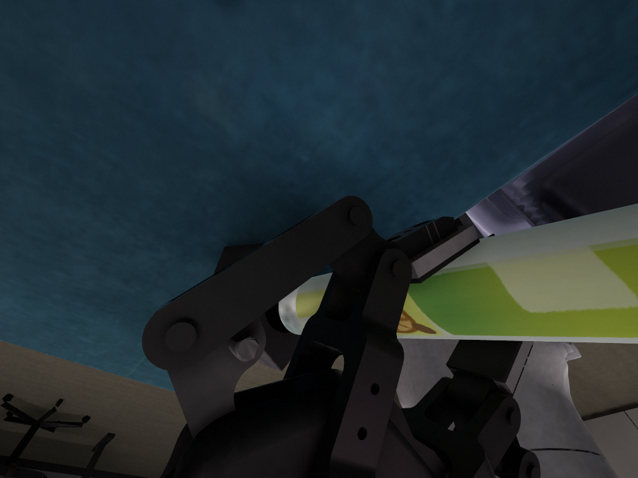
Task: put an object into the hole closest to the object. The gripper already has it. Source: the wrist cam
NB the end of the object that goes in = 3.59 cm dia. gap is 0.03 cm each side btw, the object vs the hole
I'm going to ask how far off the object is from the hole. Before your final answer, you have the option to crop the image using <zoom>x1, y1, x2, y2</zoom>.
<zoom>200, 140, 510, 450</zoom>
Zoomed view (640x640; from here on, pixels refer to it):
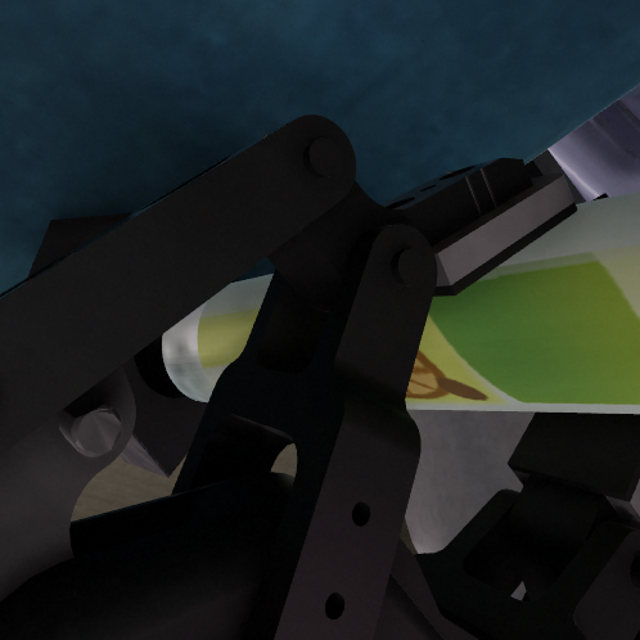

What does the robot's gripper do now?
Swing the object's rear end 3° down in the image and 3° toward the camera, pivoting on its leading end. Shift the object 0.9 mm away from the camera. Then push it straight in.
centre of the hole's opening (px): (179, 344)
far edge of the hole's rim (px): (221, 344)
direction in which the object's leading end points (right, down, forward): [-0.64, 0.24, 0.73]
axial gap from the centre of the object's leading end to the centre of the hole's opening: 17.8 mm
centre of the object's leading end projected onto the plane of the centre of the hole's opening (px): (177, 345)
